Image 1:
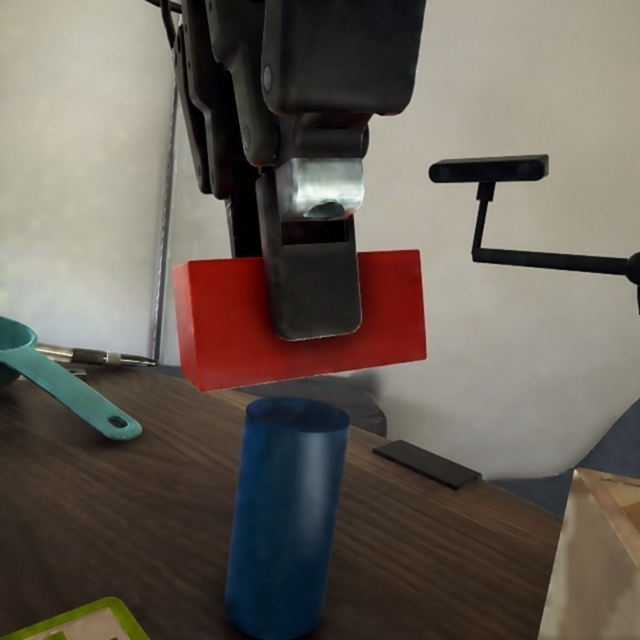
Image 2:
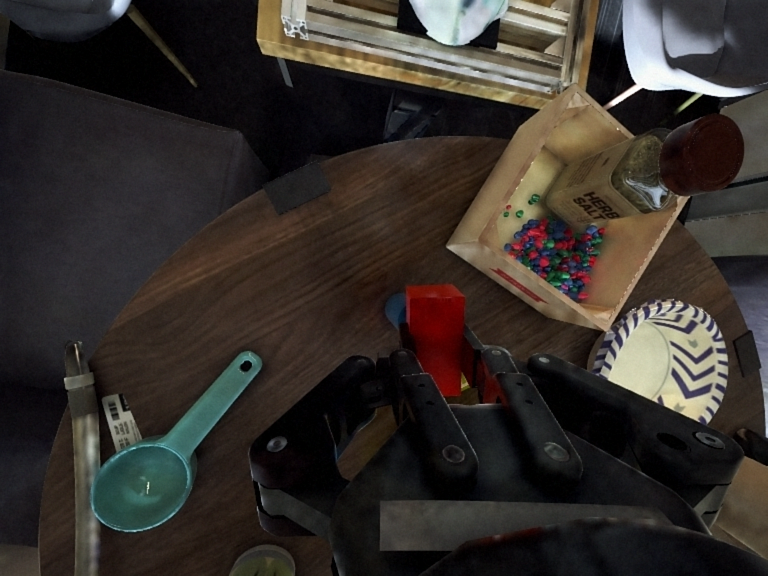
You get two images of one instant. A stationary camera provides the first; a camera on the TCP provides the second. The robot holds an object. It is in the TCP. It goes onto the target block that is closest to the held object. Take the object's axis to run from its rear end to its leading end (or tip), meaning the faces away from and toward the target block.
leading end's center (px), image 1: [302, 367]
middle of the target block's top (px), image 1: [298, 412]
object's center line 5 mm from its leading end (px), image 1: [301, 349]
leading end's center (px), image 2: [428, 328]
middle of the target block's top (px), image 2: [417, 322]
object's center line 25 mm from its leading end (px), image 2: [436, 346]
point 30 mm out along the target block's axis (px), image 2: [431, 332]
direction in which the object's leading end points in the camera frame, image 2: [-0.01, -0.24, 0.97]
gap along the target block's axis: 1.38 cm
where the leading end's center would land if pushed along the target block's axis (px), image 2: [422, 324]
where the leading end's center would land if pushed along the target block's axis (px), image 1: [296, 416]
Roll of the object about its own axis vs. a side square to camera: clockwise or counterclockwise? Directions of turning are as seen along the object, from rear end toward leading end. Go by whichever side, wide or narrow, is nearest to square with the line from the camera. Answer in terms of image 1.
counterclockwise
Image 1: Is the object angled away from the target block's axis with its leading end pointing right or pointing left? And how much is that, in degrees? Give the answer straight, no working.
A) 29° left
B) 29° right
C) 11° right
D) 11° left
C
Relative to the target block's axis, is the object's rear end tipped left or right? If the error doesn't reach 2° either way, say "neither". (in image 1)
left
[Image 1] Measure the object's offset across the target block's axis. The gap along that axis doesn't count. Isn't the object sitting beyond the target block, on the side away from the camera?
No
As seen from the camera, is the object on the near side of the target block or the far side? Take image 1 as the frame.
near
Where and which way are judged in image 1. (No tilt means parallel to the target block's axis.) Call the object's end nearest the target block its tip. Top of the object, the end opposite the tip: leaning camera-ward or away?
Away
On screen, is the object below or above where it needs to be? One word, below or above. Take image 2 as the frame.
below
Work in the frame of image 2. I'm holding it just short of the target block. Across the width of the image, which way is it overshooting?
To the right.
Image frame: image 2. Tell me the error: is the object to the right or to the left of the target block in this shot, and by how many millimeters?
To the right, 3.5 millimeters
